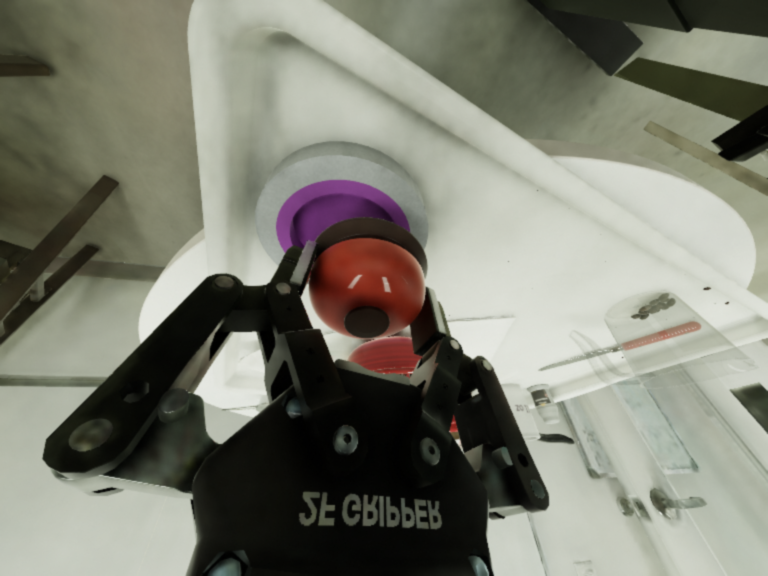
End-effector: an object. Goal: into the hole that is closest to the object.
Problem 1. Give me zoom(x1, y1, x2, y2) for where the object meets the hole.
zoom(220, 120, 490, 390)
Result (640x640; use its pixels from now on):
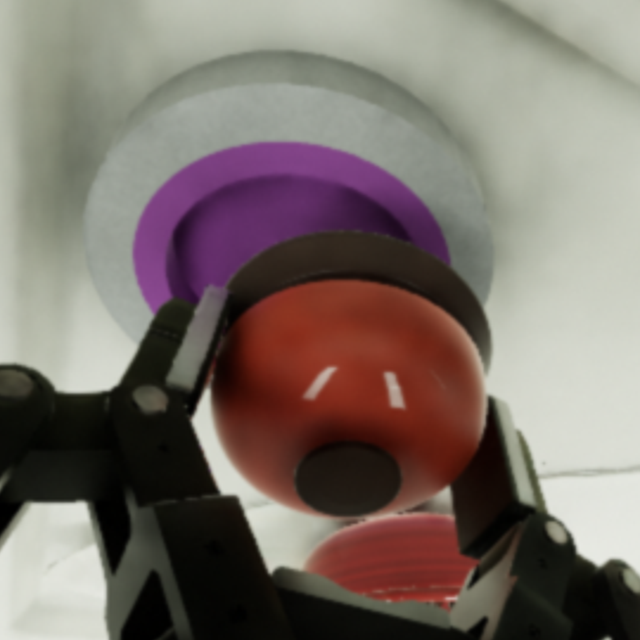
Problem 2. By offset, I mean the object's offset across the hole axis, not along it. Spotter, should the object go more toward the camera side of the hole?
No
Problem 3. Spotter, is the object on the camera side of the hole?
Yes
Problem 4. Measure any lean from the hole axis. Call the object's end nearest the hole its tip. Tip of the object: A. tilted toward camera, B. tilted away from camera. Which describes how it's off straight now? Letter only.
B
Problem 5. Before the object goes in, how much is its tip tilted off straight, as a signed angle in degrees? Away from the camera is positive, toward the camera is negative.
+7°
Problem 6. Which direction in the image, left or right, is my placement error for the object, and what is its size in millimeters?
Right, 16 mm
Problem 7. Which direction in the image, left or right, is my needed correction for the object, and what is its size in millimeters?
Left, 16 mm
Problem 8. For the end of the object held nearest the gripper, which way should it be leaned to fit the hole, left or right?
right
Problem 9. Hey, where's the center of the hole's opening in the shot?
[297, 288]
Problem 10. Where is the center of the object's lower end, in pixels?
[352, 351]
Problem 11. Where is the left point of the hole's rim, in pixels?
[167, 283]
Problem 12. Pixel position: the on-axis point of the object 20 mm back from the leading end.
[348, 405]
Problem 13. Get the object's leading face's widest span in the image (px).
278
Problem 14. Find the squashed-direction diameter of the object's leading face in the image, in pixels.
212
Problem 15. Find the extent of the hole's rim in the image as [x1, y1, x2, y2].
[165, 174, 422, 370]
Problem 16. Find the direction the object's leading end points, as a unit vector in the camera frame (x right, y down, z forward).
[0.00, -0.70, 0.72]
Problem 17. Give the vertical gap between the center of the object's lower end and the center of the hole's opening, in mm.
28
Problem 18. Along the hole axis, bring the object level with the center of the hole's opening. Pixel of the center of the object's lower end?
[351, 280]
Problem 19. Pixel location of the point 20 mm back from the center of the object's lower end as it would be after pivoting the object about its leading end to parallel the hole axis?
[353, 412]
